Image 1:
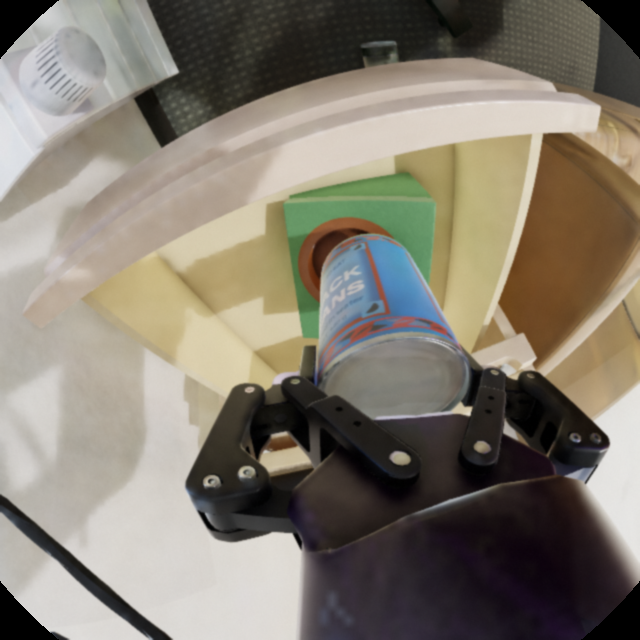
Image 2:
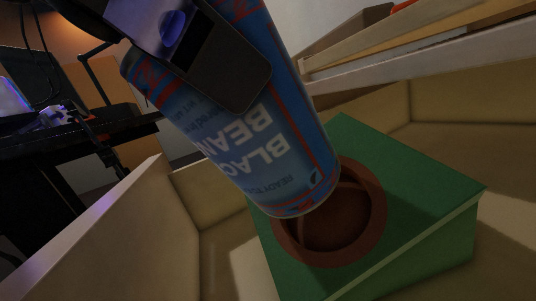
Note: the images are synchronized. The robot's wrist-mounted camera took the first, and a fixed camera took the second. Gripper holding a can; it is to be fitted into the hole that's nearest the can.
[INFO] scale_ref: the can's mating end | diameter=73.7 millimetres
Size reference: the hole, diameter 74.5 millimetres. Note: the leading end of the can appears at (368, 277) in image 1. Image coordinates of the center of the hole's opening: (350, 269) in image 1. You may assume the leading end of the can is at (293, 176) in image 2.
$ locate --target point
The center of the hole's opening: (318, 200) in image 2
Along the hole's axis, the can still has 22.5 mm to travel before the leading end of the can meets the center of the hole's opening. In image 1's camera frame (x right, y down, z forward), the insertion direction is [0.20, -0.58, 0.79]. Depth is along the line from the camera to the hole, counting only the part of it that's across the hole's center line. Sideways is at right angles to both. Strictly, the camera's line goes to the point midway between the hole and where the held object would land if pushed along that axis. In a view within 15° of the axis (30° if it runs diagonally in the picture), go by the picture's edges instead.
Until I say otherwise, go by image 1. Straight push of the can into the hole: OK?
Not yet. Tilt the can's rear end 10° to the left, pivoting on its leading end. Shift the can 16 mm to the left and 7 mm further from the camera. Then push it straight in.

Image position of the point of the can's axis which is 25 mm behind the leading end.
(372, 295)

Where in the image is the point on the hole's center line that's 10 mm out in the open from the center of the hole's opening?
(349, 274)

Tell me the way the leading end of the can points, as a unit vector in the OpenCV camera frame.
[0.02, -0.61, 0.79]

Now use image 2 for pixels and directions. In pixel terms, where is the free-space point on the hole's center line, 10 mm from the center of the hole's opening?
(314, 194)

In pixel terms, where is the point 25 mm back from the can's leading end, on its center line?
(278, 154)

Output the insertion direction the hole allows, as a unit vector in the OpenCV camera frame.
[0.49, 0.60, 0.63]

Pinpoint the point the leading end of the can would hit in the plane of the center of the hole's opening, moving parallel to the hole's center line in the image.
(303, 188)

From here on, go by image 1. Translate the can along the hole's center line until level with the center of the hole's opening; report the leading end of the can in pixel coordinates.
(369, 265)

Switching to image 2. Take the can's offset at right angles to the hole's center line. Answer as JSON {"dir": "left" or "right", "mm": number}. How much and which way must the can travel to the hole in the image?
{"dir": "right", "mm": 4}
